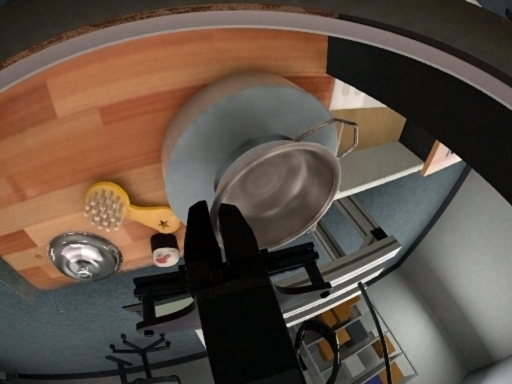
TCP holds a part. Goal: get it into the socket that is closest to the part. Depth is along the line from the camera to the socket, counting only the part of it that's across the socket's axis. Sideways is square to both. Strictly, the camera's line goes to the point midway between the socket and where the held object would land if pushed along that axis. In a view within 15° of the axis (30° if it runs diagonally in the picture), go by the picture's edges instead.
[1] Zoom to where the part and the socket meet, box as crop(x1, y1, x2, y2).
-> crop(160, 70, 330, 240)
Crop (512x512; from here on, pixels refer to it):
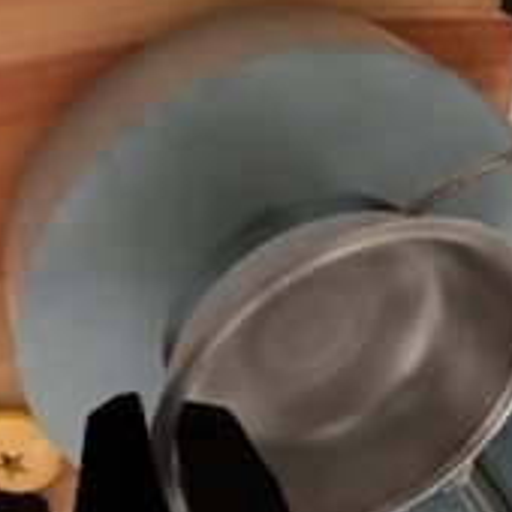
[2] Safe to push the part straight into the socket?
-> Not yet. Shift the part 11 mm away from the camera. Then push it straight in.
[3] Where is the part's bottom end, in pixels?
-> [308, 330]
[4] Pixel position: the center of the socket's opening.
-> [305, 322]
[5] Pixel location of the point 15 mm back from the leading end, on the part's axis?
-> [336, 370]
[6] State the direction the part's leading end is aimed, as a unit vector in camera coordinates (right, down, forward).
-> [-0.39, -0.64, 0.66]
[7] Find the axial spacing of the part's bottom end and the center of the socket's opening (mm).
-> 14
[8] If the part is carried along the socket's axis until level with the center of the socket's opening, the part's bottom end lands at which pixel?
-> [286, 297]
